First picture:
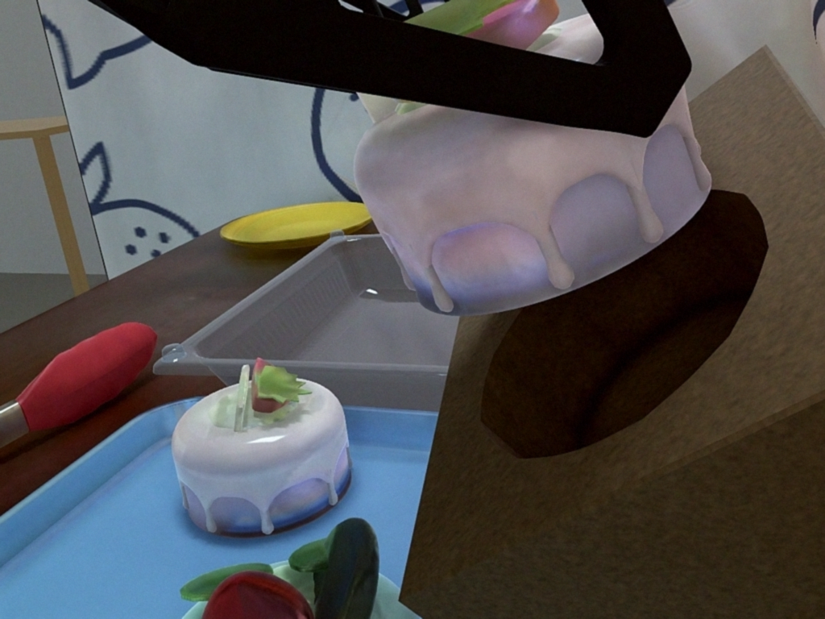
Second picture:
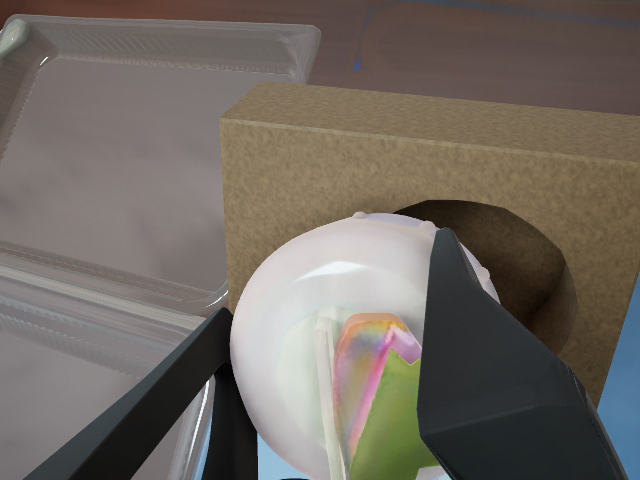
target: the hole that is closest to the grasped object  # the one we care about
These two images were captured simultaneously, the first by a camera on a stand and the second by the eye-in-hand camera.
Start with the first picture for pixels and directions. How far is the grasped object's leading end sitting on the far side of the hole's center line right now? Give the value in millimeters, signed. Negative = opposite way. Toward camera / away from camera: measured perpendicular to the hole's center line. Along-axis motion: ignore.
+18

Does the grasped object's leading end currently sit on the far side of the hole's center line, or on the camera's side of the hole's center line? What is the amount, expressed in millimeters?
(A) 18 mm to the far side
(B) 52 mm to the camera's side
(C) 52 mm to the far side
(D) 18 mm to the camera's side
A

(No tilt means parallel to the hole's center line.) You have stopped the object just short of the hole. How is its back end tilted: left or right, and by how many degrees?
Right, 20°

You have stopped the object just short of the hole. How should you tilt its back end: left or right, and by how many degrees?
Left, 20°

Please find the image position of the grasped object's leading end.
(554, 231)

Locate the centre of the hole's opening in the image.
(605, 315)

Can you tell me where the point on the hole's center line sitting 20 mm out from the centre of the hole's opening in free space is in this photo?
(540, 250)

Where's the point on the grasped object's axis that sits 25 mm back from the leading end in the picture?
(509, 126)

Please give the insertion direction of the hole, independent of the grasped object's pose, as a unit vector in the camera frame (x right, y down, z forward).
[0.71, 0.64, 0.30]

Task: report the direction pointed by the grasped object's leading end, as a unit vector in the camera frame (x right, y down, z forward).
[0.43, 0.83, 0.35]

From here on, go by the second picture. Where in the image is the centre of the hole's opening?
(452, 305)

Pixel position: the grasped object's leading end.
(384, 329)

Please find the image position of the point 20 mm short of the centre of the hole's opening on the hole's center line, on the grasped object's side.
(448, 346)

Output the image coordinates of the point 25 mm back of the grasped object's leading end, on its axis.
(360, 357)

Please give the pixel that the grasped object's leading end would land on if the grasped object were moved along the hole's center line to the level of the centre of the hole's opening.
(390, 302)

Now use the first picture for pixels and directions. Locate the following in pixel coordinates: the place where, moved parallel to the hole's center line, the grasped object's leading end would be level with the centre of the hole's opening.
(595, 273)

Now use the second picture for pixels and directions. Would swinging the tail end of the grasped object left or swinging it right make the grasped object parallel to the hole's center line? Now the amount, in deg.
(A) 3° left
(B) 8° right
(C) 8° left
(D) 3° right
B

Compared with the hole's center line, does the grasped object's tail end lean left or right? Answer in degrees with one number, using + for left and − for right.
+8
